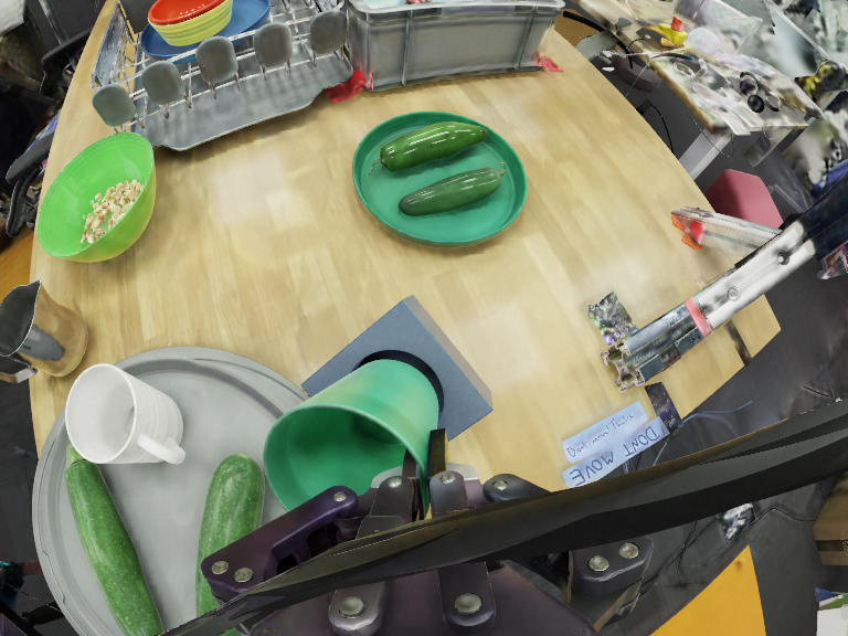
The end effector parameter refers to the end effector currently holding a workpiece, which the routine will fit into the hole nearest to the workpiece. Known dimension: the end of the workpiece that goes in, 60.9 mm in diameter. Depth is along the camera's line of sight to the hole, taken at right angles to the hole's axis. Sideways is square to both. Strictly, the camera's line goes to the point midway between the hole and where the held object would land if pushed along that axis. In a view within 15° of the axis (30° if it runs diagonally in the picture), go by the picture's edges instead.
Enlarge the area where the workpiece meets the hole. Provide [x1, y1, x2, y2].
[320, 320, 520, 520]
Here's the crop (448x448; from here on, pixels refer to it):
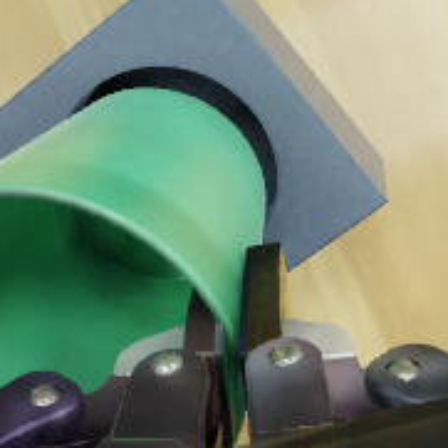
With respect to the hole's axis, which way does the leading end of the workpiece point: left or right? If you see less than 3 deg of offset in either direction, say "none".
none
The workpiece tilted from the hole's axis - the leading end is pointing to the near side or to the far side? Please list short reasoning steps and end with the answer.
If it were straight, the workpiece would be seen about 23° from end-on
It's seen about 28° from end-on
Its tail end leans 28 - 23 = 5° to the far side, so its leading end points to the near side
Answer: near side
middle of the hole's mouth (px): (164, 177)
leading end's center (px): (159, 188)
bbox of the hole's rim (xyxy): [55, 67, 276, 279]
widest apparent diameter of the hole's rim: 226 px
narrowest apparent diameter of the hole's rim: 208 px
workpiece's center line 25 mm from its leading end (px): (133, 230)
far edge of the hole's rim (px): (112, 262)
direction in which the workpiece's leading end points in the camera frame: [0.17, -0.20, 0.96]
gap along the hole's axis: 7.8 mm
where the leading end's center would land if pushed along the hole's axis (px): (164, 179)
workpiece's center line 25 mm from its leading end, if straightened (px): (138, 223)
